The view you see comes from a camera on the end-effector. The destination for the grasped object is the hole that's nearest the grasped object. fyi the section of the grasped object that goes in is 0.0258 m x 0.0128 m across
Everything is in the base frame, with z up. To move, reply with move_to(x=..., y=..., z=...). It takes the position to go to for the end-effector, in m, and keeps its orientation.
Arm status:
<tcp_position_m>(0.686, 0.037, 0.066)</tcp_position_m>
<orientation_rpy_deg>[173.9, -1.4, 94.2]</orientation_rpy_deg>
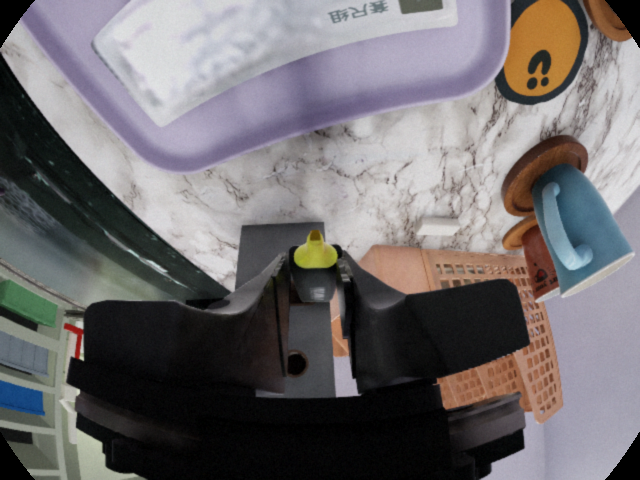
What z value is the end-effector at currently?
0.066

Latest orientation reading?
[173.9, -1.4, 94.2]
